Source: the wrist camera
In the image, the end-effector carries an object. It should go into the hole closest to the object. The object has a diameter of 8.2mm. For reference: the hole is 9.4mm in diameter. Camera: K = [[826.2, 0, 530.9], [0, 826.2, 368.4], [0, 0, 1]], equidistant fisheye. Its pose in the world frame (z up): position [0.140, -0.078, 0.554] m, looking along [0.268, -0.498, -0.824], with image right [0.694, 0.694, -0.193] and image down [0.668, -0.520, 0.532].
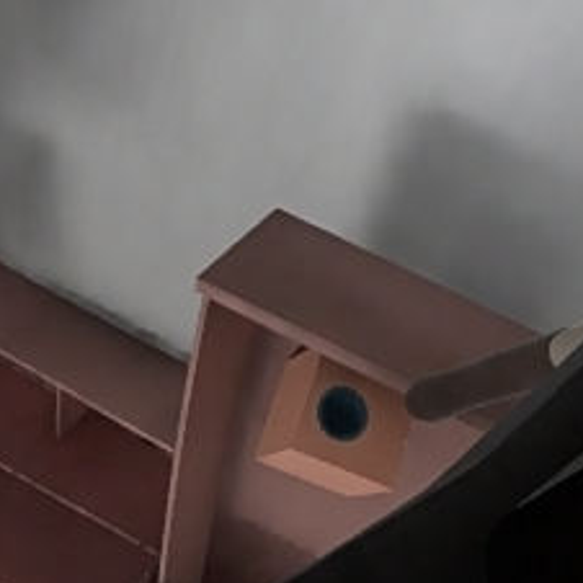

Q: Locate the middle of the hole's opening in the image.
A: (342, 413)

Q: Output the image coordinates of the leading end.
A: (422, 402)

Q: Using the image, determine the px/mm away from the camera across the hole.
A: 4.5

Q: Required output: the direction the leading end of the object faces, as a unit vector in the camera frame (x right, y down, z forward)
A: [-0.53, 0.17, 0.83]

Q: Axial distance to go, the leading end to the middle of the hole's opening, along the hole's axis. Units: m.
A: 0.0266 m

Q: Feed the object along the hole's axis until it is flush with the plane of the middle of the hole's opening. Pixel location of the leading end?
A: (358, 422)

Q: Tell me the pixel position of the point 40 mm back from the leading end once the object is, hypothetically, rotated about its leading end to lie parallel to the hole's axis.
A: (566, 357)

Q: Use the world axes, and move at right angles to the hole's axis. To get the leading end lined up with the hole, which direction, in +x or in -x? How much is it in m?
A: -x, 0.0036 m

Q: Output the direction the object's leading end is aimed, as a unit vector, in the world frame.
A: [-0.03, -0.87, -0.49]

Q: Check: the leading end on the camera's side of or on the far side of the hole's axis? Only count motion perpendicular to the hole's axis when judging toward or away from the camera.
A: Far side

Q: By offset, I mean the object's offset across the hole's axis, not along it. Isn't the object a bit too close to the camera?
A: No

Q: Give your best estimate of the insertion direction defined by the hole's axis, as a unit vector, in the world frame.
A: [-0.08, -0.90, -0.43]

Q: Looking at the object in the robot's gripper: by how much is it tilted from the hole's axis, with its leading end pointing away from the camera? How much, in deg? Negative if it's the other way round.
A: 5

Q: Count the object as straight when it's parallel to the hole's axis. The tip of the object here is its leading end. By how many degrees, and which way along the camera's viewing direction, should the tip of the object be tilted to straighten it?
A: 5° toward the camera

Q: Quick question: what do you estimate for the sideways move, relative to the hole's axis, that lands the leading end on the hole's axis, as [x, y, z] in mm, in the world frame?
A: [-3.6, -0.2, 1.1]
